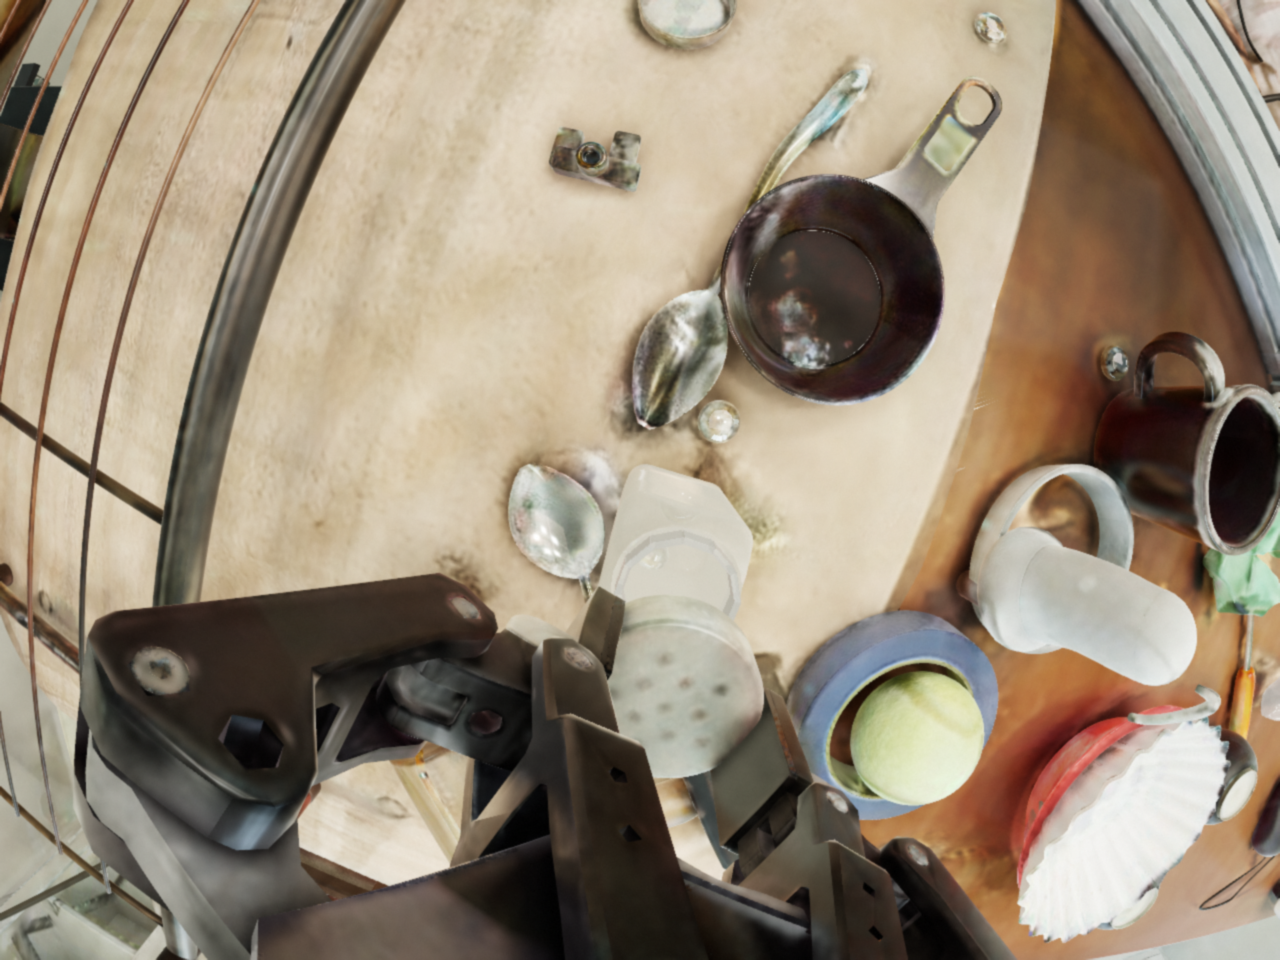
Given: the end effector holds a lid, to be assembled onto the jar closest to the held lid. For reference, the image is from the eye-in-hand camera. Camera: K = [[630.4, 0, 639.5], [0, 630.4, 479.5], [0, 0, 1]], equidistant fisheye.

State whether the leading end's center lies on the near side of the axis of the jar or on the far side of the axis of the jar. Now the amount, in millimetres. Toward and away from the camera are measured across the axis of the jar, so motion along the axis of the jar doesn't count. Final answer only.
6 mm to the far side

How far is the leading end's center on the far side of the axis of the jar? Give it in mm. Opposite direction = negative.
6
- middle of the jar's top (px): (678, 598)
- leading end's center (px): (667, 672)
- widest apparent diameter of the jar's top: 126 px
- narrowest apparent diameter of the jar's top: 116 px
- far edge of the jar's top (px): (683, 656)
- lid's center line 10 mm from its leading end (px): (667, 693)
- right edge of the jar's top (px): (741, 591)
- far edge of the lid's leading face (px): (674, 744)
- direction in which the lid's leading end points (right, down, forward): [0.03, -0.17, 0.98]
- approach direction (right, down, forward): [0.01, -0.16, 0.99]
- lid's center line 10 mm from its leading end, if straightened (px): (668, 692)
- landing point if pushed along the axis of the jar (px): (663, 621)
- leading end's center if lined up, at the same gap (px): (684, 645)
